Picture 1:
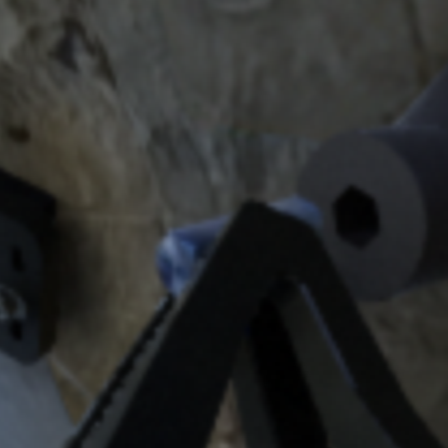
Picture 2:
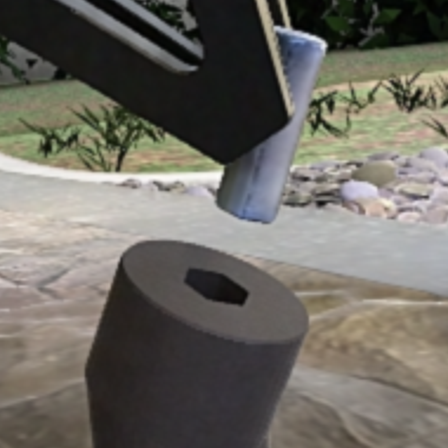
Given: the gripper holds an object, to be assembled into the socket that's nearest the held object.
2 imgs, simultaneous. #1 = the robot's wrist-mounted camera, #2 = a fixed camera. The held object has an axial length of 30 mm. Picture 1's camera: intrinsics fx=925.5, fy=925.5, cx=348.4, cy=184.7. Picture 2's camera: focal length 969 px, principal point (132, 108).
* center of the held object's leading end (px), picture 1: (304, 225)
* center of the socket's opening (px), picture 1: (356, 217)
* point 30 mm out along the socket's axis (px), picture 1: (237, 243)
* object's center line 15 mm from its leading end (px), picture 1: (243, 245)
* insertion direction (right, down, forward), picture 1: [0.65, -0.11, 0.75]
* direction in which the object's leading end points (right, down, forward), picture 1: [0.63, -0.18, 0.76]
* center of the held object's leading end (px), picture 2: (245, 211)
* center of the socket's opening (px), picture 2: (215, 286)
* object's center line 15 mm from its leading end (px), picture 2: (270, 123)
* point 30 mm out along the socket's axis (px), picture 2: (275, 119)
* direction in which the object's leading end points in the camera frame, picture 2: [-0.24, 0.95, 0.21]
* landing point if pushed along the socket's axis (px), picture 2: (218, 288)
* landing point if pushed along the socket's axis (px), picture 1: (355, 214)
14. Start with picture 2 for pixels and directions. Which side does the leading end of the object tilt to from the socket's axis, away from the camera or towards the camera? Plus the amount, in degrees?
2° towards
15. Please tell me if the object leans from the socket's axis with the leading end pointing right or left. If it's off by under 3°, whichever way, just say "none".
right
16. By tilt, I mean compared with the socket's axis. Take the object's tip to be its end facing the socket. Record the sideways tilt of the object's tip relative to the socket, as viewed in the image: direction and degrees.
Right, 4°
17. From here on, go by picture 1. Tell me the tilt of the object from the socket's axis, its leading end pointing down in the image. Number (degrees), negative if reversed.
-4
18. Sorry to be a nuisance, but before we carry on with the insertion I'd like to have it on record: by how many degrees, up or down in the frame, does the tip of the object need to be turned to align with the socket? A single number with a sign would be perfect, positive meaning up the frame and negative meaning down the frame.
-4°
